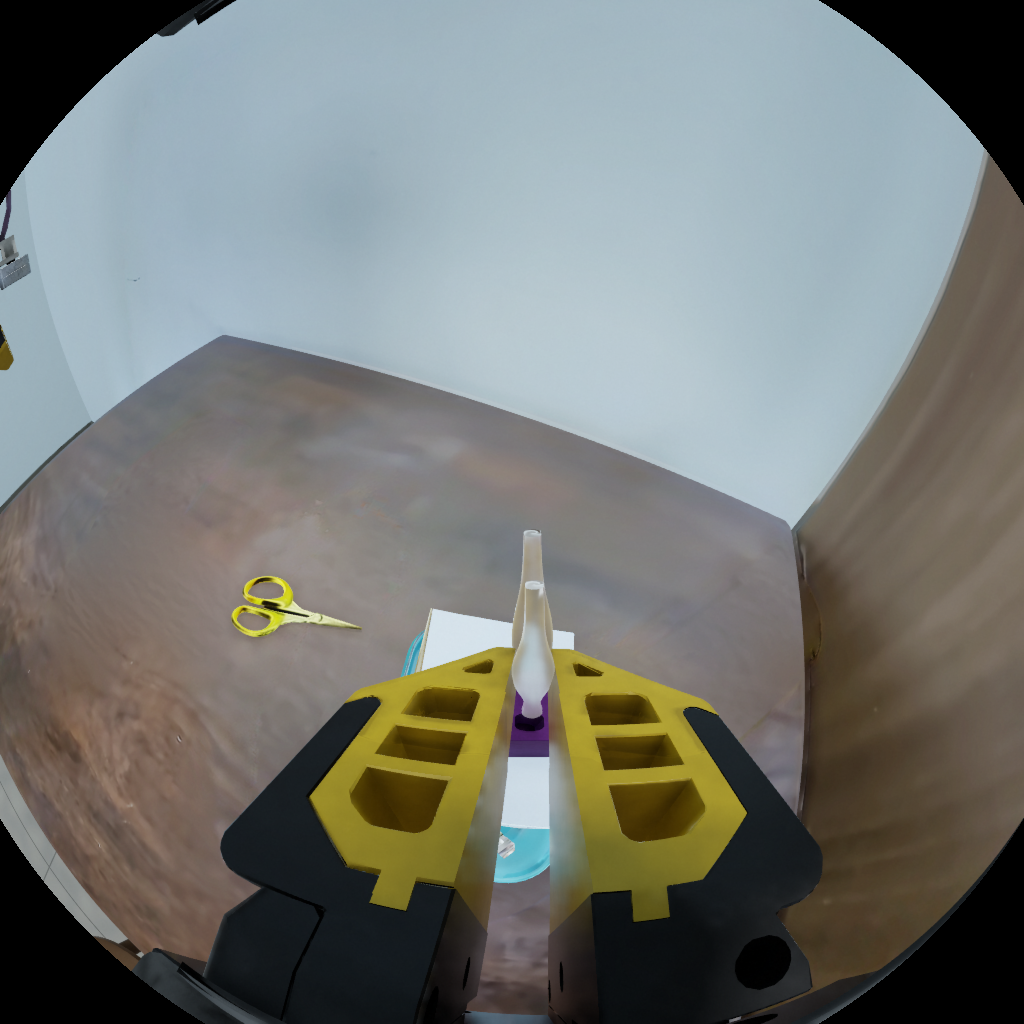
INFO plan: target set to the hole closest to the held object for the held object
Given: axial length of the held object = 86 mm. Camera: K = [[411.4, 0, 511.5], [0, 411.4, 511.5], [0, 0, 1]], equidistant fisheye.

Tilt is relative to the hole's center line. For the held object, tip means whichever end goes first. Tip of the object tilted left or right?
Right
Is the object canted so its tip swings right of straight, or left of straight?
Right
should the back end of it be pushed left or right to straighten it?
right
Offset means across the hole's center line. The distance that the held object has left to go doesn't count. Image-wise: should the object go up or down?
Down
